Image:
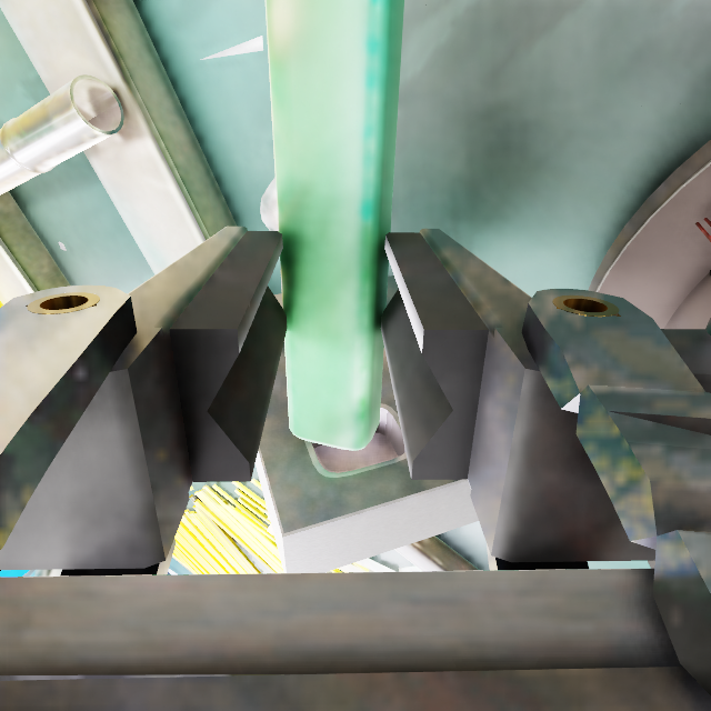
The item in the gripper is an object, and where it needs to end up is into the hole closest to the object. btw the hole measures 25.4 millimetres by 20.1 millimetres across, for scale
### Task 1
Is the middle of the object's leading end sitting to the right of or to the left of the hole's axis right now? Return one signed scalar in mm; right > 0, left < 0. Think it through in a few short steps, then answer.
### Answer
Leading end at (335, 429), hole at (357, 438)
Gap along the axis ≈ 7.7 mm
Pushed straight in, it lands at (335, 448)
Its miss has a component of 22.4 px left
Scale that way ≈ 3.62 px/mm
Offset = 22.4 / 3.62 = 6.2 mm
Answer: -6.2
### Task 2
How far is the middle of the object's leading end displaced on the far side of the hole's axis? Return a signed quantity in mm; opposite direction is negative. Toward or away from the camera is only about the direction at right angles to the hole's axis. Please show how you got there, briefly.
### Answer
Leading end at (335, 429), hole at (357, 438)
Gap along the axis ≈ 7.7 mm
Pushed straight in, it lands at (335, 448)
Its miss has a component of 11.3 px to the near side
Scale that way ≈ 2.77 px/mm
Offset = 11.3 / 2.77 = 4.1 mm
Answer: -4.1
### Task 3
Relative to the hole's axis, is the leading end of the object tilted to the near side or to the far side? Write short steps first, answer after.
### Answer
Leading end at (335, 429)
50 mm back along its center line: (336, 242)
If it were straight, that would be at (336, 258)
The difference has a component of 19.7 px to the far side
At about 2.25 px/mm, that's 19.7 / 2.25 = 8.8 mm
Its rear end leans asin(8.8 / 50) = 10° that way, so its leading end points to the near side
Answer: near side
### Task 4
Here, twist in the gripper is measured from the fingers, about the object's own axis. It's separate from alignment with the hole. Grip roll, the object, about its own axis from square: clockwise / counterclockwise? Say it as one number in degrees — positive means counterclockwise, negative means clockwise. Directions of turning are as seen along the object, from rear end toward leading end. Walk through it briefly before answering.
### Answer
Across its leading end, its midline runs from (298, 421) to (373, 438)
Square in the fingers, that would run from (294, 429) to (375, 429)
So it's rolled about 20° clockwise
Answer: -20
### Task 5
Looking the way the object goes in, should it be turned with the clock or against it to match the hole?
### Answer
Against it
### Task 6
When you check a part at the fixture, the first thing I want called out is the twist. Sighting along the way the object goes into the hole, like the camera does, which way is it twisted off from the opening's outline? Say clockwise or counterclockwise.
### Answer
clockwise
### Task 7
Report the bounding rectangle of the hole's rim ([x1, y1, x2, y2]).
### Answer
[303, 403, 414, 478]
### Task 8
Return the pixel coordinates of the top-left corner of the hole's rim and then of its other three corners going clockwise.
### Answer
(303, 423), (385, 403), (414, 453), (325, 478)
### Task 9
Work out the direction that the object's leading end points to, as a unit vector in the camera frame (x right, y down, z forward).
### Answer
[-0.02, 0.88, 0.48]
